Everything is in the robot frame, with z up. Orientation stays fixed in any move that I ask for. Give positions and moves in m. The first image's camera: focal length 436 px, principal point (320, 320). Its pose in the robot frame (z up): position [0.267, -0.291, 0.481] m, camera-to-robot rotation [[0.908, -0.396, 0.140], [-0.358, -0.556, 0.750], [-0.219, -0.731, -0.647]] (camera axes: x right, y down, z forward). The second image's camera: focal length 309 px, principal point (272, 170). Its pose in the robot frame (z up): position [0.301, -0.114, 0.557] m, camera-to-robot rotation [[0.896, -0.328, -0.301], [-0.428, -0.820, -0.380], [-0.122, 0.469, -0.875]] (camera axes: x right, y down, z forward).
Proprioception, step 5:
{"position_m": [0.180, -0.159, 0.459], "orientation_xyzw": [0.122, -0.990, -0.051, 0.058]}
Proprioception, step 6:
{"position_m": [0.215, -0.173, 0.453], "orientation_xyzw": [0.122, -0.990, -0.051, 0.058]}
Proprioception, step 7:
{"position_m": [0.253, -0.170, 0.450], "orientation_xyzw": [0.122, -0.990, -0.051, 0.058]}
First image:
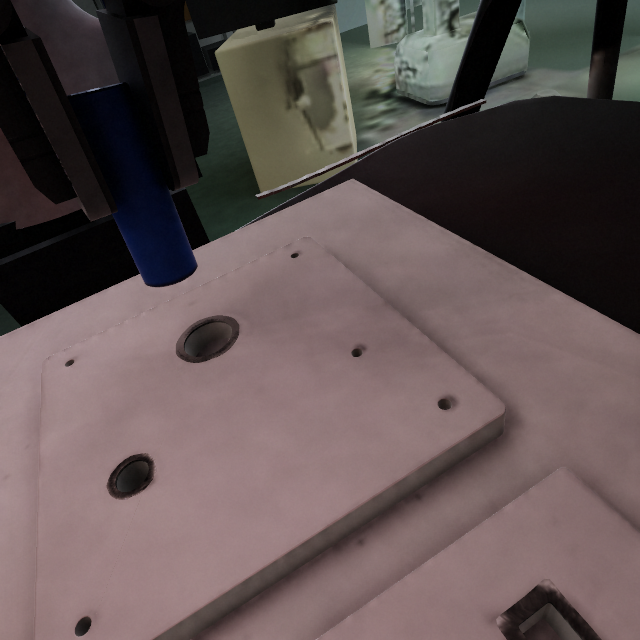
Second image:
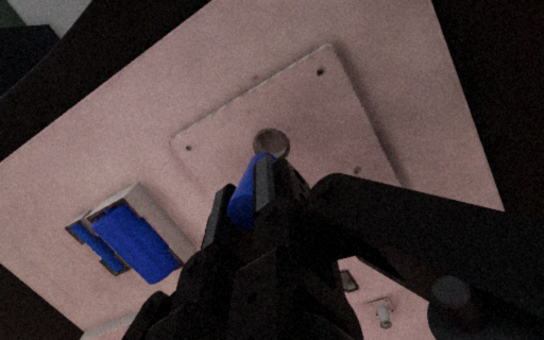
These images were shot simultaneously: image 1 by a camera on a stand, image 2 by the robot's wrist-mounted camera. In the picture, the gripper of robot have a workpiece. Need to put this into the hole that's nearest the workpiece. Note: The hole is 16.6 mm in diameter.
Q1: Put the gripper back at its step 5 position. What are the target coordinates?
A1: [0.180, -0.159, 0.459]

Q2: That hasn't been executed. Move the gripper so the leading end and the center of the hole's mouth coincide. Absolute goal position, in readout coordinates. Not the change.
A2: [0.253, -0.170, 0.423]

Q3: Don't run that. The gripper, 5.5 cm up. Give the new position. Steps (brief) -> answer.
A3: Now at [0.253, -0.170, 0.450]
Move by [0.000, 0.000, 0.055]
x: 0.253 + 0.000 = 0.253
y: -0.170 + 0.000 = -0.170
z: 0.450 + 0.055 = 0.505
Answer: [0.253, -0.170, 0.505]
